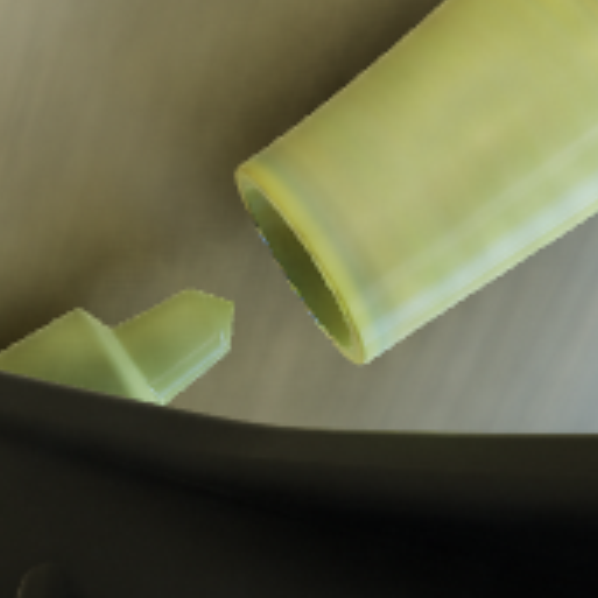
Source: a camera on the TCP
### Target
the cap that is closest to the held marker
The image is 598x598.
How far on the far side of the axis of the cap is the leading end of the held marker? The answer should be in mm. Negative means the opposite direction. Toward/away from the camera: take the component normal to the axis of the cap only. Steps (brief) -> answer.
Leading end at [233, 302], cap at [298, 267]
Gap along the axis ≈ 4.5 mm
Pushed straight in, it lands at [288, 265]
Its miss has a component of 7.9 px farther from the camera
Scale that way ≈ 2.22 px/mm
Offset = 7.9 / 2.22 = 3.6 mm
So: 3.6
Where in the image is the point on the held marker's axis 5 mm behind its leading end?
[172, 343]
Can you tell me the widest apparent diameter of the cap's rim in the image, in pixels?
191
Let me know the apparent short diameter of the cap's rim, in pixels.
29
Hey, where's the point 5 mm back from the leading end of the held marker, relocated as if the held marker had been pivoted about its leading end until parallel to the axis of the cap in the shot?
[171, 342]
